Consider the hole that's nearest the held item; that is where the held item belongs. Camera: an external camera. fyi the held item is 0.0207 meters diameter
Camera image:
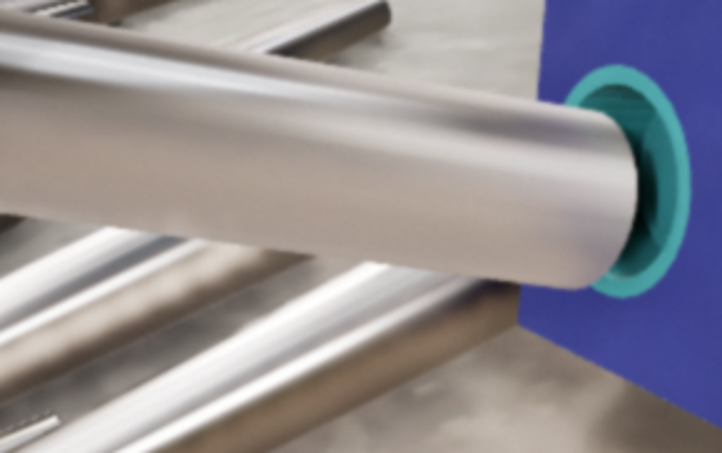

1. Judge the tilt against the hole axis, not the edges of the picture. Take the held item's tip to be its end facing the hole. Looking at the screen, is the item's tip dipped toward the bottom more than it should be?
Yes
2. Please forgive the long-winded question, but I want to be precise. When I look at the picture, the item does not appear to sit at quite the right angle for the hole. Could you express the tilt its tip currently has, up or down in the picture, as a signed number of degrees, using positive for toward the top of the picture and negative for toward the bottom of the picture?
-9°
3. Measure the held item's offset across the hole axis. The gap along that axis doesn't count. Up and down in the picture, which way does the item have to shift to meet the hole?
Up
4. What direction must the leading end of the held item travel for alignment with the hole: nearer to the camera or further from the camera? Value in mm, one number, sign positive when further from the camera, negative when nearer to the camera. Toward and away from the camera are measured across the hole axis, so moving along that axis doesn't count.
-3.2
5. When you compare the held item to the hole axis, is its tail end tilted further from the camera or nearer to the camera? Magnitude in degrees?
Nearer, 3°
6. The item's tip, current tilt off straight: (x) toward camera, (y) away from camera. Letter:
y
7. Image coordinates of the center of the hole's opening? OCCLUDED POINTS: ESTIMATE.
(614, 182)
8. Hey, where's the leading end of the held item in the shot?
(579, 200)
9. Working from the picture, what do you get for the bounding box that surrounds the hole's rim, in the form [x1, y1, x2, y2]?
[557, 83, 677, 278]
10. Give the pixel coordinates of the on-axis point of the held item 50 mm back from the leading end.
(143, 133)
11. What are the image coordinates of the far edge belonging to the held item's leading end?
(525, 201)
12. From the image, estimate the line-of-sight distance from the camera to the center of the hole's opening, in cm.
14.7 cm
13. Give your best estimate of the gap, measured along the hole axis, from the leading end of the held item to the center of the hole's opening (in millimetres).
2.7 mm
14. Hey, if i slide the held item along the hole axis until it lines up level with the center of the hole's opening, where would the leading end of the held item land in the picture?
(598, 199)
